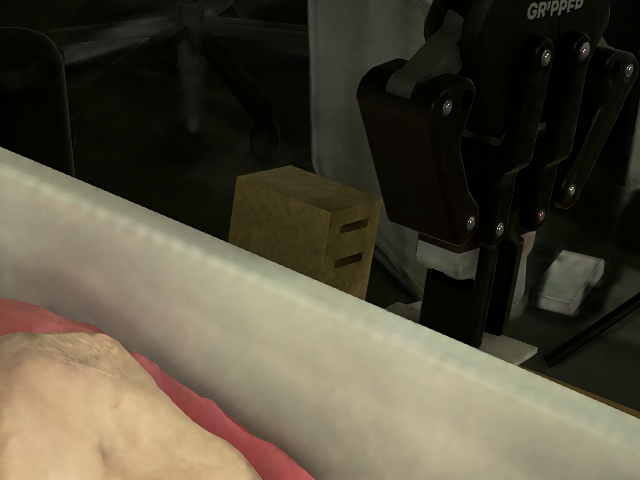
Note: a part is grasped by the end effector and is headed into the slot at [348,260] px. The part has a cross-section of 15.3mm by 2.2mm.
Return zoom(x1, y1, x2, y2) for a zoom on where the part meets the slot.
zoom(240, 140, 550, 450)
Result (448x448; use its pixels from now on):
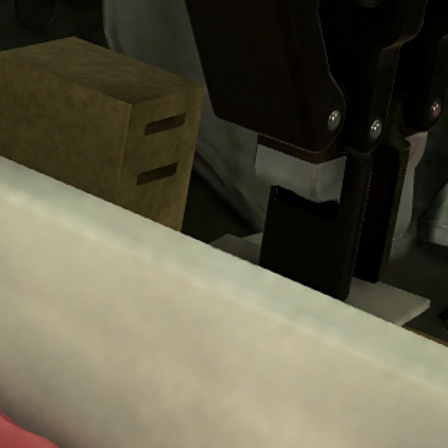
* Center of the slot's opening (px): [157, 174]
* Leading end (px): [212, 243]
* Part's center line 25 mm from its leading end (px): [299, 274]
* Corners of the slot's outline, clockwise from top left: [137, 173], [178, 161], [175, 174], [135, 186]
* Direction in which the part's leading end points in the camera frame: [-0.79, -0.27, 0.56]
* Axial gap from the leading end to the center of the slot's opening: 21 mm
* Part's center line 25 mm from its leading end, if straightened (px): [298, 279]
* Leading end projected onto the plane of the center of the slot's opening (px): [144, 214]
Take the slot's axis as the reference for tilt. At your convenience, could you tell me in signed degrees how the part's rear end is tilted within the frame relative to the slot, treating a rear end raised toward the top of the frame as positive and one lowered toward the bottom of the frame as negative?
+2°
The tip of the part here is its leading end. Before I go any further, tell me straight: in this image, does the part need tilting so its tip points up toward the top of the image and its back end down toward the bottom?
Yes
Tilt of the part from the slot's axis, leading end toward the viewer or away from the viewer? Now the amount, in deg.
1° away
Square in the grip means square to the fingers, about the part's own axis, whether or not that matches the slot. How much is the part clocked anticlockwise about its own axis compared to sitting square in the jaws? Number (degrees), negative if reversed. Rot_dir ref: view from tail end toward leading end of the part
7
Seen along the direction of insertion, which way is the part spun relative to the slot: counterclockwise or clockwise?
It's spun counterclockwise.
